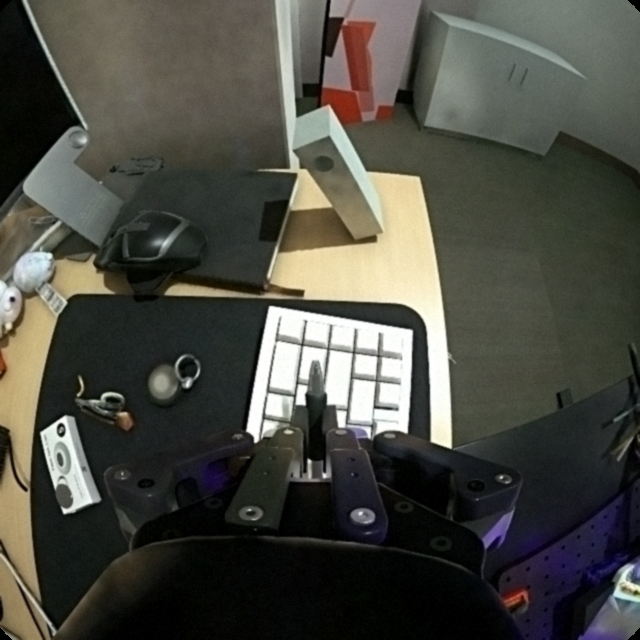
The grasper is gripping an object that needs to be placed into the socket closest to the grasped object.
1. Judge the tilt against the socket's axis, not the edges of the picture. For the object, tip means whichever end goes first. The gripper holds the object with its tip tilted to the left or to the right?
The tip is tilted to the left.

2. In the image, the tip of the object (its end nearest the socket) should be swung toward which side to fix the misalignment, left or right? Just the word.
right

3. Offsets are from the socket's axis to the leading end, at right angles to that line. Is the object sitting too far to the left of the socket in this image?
Yes

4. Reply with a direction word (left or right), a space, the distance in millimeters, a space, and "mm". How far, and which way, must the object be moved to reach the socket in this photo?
right 2.5 mm

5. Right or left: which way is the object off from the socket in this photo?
It's off to the left.

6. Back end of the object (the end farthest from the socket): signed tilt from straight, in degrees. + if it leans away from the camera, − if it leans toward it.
25.0°

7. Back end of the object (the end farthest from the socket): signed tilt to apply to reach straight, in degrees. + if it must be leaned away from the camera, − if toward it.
-25.0°
